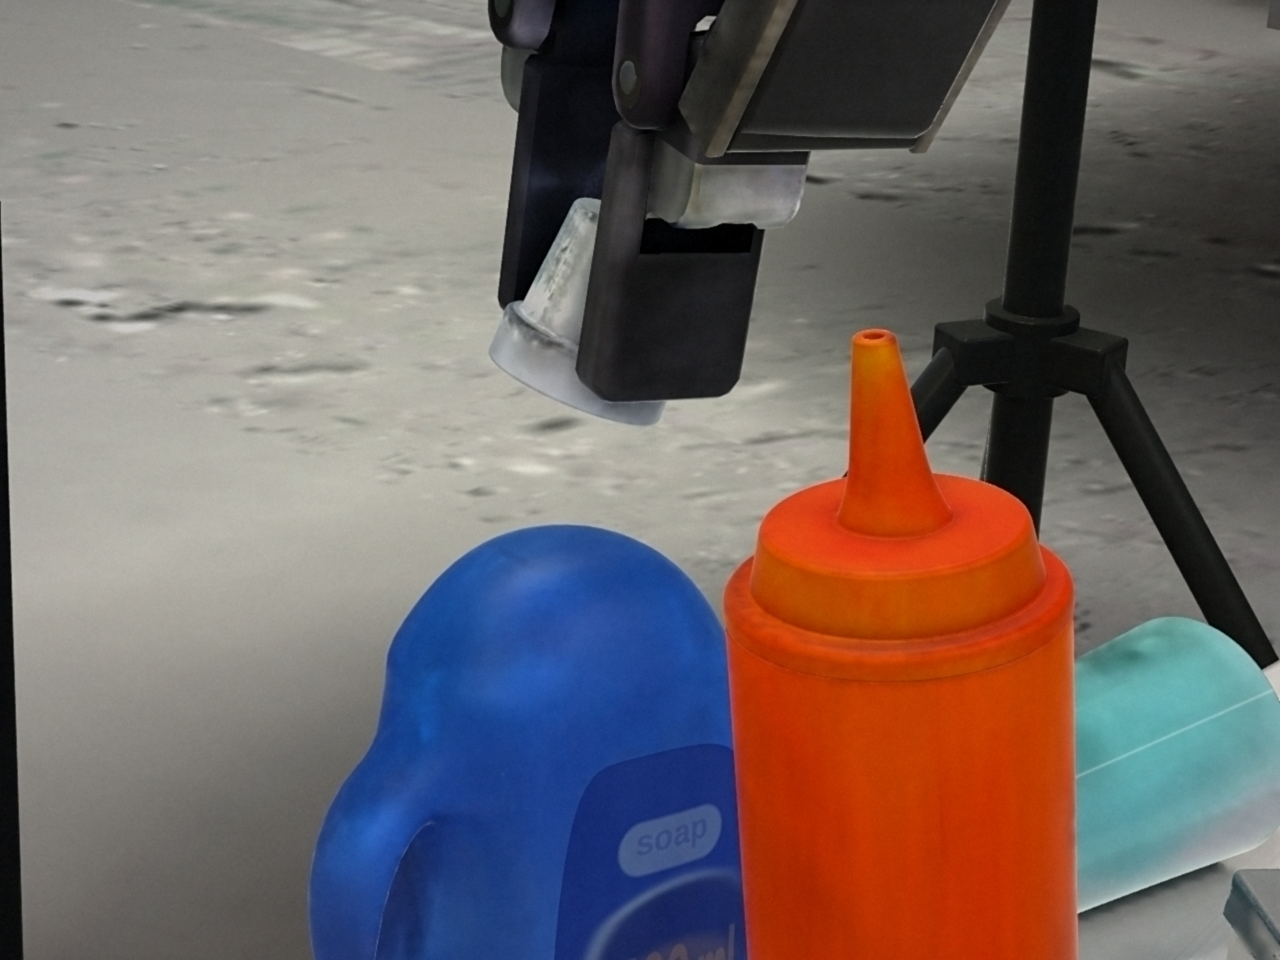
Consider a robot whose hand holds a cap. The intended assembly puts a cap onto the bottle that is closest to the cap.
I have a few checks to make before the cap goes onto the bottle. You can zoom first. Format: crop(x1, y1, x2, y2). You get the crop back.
crop(320, 190, 730, 600)
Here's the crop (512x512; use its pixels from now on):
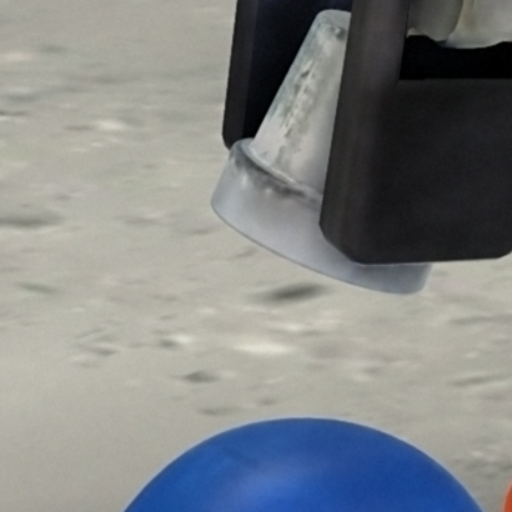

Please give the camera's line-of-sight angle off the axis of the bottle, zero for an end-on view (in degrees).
68

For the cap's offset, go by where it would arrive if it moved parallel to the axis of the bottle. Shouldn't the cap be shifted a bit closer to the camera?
No

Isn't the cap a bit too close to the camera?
Yes

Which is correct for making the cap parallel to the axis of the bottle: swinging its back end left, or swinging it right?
left

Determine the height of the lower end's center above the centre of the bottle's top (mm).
24

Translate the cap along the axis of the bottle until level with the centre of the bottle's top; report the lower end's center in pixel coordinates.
(306, 449)

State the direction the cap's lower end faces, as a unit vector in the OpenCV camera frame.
[-0.38, 0.89, 0.24]

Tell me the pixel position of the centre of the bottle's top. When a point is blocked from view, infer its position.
(293, 435)

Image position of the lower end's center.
(316, 245)

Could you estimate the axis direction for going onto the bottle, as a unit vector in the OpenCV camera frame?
[-0.05, 0.93, 0.36]

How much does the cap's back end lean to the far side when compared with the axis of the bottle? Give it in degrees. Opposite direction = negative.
6
